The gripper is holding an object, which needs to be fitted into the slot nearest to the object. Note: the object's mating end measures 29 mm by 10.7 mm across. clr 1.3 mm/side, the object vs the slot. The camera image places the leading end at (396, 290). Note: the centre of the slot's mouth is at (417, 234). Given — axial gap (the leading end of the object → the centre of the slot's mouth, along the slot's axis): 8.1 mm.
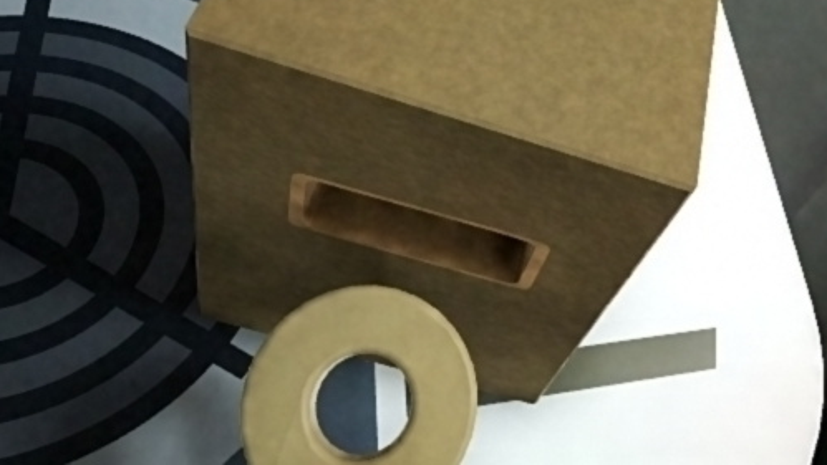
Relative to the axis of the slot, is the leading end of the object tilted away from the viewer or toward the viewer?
toward
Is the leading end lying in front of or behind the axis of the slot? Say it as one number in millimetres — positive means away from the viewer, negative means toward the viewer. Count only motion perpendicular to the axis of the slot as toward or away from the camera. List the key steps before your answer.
Leading end at (396, 290), slot at (417, 234)
Gap along the axis ≈ 8.1 mm
Pushed straight in, it lands at (413, 238)
Its miss has a component of 5.2 px away from the viewer
Scale that way ≈ 3.51 px/mm
Offset = 5.2 / 3.51 = 1.5 mm
Answer: 1.5
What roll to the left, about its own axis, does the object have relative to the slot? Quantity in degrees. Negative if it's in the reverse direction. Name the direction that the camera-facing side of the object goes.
1
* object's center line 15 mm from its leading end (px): (360, 404)
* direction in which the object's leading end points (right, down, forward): [0.24, -0.93, 0.29]
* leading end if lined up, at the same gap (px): (400, 286)
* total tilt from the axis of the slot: 22°
